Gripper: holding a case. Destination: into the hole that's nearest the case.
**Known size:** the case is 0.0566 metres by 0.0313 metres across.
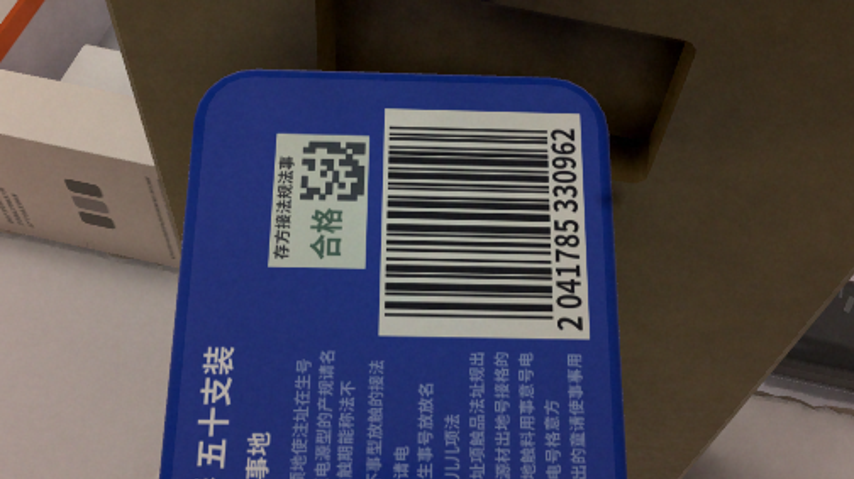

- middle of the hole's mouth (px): (490, 85)
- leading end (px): (403, 115)
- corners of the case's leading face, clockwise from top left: (221, 60), (585, 71), (547, 158), (255, 150)
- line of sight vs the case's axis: 65°
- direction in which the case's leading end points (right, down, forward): [0.01, -0.96, 0.29]
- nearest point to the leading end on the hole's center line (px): (479, 132)
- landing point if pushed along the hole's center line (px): (418, 69)
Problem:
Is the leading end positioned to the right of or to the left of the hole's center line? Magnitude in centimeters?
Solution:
1.2 cm left
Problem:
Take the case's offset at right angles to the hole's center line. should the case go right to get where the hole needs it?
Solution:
yes
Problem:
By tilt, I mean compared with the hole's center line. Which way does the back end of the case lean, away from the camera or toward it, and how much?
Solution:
Away from the camera, 17 degrees.
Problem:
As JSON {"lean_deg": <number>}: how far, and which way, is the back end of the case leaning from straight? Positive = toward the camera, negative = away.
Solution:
{"lean_deg": -17}
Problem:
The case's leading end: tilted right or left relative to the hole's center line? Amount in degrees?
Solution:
14° left
